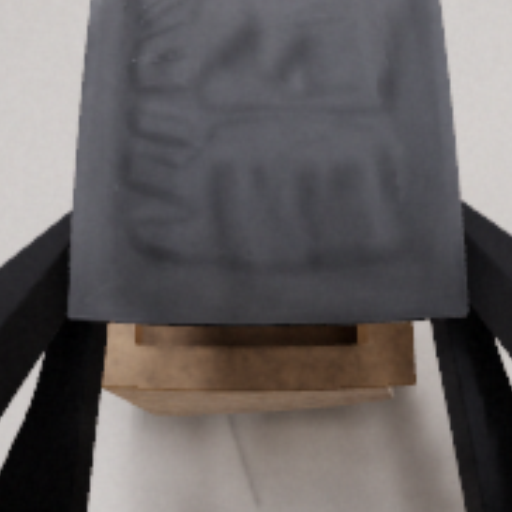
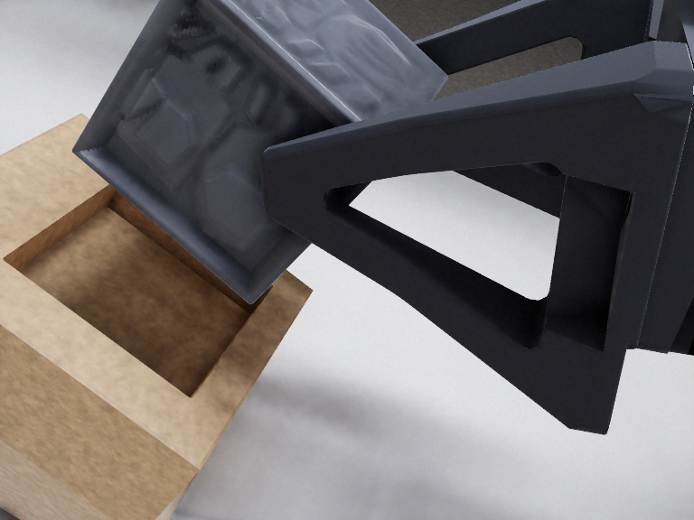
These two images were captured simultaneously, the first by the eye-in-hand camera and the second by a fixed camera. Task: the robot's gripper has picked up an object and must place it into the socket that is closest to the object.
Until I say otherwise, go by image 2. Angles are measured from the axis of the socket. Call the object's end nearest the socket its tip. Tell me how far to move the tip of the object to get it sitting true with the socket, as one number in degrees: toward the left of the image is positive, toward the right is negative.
-4°
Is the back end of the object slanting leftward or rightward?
It slants rightward.
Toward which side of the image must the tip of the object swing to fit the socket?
Right
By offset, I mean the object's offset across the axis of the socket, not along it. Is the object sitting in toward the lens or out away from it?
out
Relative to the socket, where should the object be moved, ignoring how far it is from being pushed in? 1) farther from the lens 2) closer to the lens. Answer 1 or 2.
2
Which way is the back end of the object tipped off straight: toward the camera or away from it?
The back end is tipped toward the camera.
